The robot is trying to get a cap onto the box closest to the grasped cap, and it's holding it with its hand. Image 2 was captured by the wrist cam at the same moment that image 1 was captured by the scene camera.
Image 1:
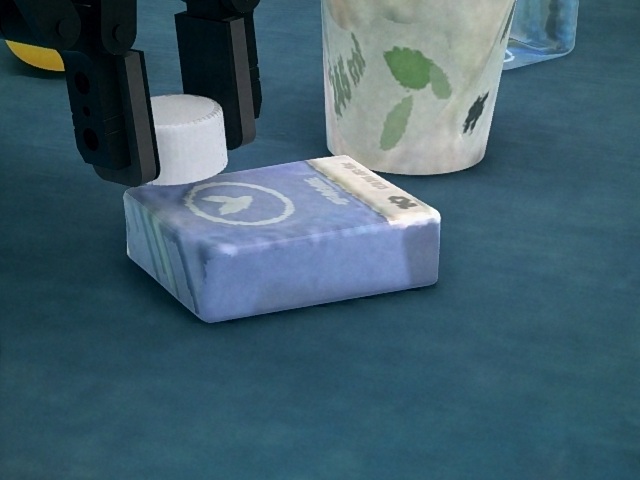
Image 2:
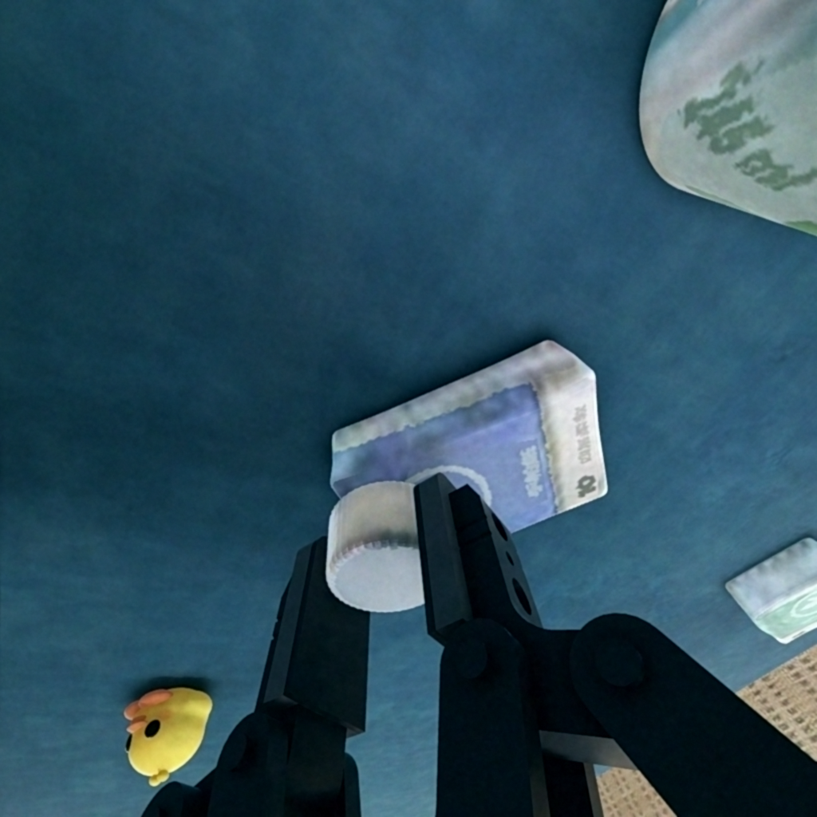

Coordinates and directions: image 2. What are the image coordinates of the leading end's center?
[387, 521]
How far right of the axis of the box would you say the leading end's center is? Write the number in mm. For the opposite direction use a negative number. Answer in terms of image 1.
-29.9
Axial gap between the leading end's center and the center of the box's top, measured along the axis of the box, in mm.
8.3 mm
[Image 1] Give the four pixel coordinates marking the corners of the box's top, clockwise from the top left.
[119, 186], [347, 151], [441, 210], [204, 250]
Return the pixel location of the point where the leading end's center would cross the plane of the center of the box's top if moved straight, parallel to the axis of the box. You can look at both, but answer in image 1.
[174, 194]
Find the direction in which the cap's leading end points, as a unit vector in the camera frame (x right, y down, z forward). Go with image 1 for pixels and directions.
[0.06, 0.92, 0.38]
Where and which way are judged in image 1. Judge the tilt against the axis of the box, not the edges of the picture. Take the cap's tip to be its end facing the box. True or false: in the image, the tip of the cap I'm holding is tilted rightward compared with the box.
True
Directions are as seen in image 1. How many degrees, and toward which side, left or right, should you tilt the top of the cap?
6 degrees, right
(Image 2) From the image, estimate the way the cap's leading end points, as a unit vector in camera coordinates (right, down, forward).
[-0.09, -0.57, 0.81]
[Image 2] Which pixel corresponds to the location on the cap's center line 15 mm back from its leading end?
[390, 572]
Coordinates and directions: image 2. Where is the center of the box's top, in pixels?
[483, 493]
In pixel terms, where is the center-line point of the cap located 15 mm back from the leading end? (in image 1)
[170, 116]
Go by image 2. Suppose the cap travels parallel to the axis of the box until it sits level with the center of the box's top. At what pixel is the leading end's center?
[383, 497]
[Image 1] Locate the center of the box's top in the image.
[280, 198]
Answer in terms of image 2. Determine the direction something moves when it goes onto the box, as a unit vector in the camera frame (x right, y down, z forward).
[-0.19, -0.57, 0.80]
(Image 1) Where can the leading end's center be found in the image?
[174, 166]
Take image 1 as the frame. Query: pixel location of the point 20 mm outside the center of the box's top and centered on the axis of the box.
[283, 131]
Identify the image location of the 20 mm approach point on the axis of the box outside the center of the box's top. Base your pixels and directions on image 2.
[509, 551]
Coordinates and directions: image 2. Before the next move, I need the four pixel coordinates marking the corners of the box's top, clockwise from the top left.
[326, 488], [597, 375], [608, 497], [397, 581]
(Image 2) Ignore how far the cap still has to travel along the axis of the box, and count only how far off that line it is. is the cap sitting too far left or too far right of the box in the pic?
too far left
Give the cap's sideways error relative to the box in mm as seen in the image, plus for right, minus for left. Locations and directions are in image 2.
-27.5 mm
